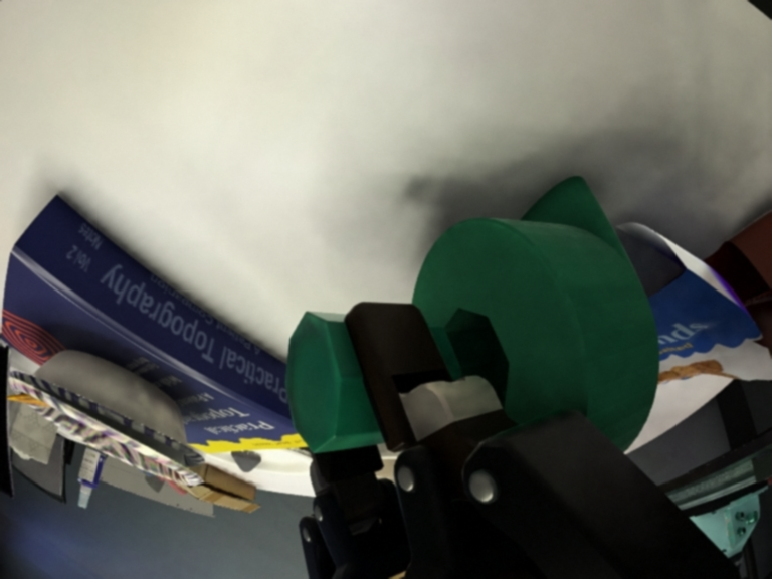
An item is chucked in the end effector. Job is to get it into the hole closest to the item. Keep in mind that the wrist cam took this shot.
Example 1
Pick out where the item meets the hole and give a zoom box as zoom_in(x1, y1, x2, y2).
zoom_in(250, 249, 580, 579)
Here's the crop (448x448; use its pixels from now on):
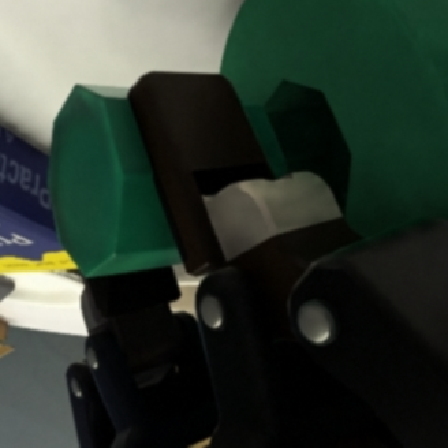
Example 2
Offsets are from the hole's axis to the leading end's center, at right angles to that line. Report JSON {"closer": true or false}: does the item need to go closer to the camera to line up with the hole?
{"closer": true}
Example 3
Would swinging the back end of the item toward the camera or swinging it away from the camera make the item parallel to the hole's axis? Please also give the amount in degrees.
14.6° away
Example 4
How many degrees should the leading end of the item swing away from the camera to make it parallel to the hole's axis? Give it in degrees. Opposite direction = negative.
-14.6
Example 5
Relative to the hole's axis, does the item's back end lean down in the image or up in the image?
Up
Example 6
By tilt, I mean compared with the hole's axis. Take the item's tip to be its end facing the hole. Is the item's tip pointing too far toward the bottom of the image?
Yes
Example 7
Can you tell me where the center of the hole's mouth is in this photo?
(297, 162)
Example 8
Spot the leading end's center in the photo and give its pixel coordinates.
(229, 173)
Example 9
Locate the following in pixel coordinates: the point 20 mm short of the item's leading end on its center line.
(159, 176)
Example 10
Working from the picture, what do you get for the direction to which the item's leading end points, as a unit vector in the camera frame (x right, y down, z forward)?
[0.83, 0.10, 0.55]
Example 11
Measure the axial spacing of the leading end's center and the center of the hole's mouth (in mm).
13
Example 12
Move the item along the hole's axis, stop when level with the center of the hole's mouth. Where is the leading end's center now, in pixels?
(275, 165)
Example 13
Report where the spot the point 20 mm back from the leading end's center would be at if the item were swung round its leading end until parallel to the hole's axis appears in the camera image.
(151, 184)
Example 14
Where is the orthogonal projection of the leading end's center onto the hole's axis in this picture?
(248, 170)
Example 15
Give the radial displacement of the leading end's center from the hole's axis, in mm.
10
